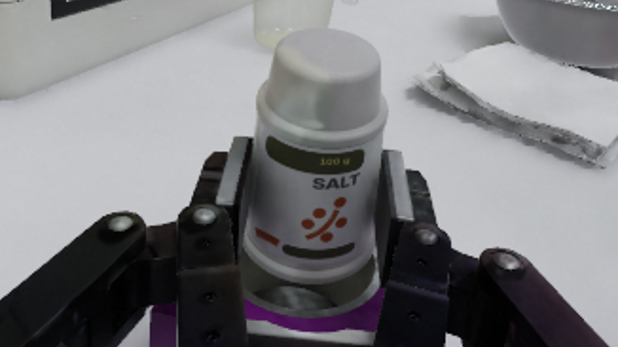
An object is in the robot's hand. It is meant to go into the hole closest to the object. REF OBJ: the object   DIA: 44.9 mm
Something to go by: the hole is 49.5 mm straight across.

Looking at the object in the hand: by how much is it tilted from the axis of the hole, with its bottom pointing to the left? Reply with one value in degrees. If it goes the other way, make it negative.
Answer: 0
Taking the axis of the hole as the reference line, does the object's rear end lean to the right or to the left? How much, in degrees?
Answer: 0°
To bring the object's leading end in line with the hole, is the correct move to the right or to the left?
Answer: left
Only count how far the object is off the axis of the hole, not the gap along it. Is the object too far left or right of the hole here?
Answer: right
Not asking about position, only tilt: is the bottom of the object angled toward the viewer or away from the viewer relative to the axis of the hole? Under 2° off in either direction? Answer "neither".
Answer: away
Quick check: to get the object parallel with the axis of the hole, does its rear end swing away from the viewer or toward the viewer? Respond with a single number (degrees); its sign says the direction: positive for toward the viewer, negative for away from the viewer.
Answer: -8
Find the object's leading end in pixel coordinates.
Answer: (307, 230)
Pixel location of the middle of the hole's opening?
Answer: (300, 254)
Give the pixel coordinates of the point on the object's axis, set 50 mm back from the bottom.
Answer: (322, 101)
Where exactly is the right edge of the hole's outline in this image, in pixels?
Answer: (375, 264)
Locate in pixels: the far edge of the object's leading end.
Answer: (312, 186)
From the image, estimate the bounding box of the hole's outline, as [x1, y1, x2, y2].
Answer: [225, 209, 375, 310]
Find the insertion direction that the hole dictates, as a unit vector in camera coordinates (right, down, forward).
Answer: [-0.10, 0.94, 0.33]
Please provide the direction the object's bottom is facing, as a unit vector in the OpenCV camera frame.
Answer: [-0.08, 0.89, 0.45]
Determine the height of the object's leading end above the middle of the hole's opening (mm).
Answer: 9.3 mm
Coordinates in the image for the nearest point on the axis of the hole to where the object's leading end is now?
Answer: (303, 230)
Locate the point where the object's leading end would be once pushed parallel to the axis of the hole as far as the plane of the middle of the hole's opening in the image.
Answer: (304, 254)
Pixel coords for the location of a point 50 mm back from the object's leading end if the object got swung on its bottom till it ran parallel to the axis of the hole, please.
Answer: (325, 91)
